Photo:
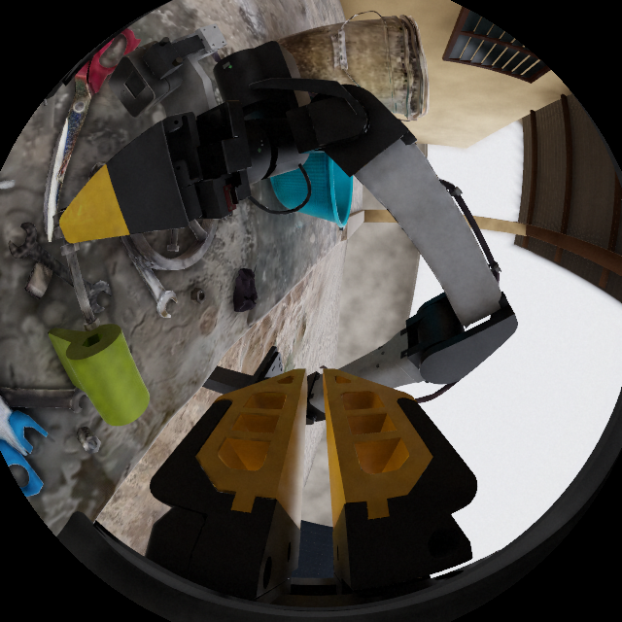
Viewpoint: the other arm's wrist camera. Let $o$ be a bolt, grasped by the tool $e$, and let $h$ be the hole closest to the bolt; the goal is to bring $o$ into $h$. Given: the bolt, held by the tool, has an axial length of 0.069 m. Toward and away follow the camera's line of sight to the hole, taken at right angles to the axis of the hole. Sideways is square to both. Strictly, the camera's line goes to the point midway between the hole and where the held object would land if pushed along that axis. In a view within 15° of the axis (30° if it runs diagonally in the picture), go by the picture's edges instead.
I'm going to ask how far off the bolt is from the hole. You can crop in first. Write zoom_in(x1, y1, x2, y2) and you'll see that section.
zoom_in(50, 270, 160, 380)
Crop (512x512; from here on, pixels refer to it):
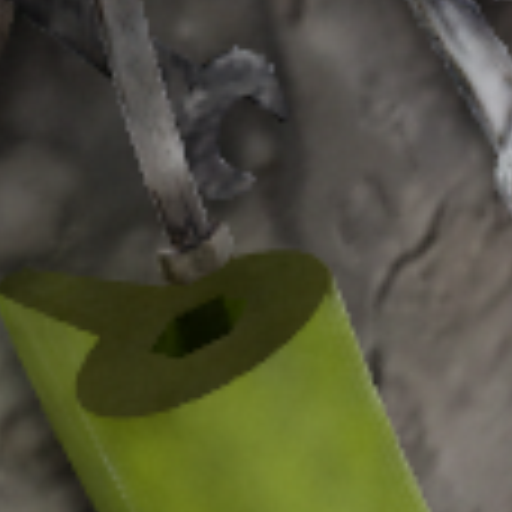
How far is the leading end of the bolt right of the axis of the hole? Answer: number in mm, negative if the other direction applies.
+3.3
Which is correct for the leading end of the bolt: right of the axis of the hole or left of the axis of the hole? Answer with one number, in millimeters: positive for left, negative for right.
-3.3
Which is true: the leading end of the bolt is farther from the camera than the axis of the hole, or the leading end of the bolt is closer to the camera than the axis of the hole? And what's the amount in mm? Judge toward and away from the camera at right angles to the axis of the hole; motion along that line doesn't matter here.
Farther, 3.0 mm
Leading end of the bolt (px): [200, 264]
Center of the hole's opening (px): [199, 326]
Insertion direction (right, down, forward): [-0.01, 0.90, 0.43]
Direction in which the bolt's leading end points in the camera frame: [0.01, 0.89, 0.45]
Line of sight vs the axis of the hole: 69.1°
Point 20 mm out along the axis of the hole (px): [145, 178]
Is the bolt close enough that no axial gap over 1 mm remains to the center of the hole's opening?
No
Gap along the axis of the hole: 6.1 mm
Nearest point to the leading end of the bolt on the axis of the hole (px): [182, 282]
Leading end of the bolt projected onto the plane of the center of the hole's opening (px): [216, 307]
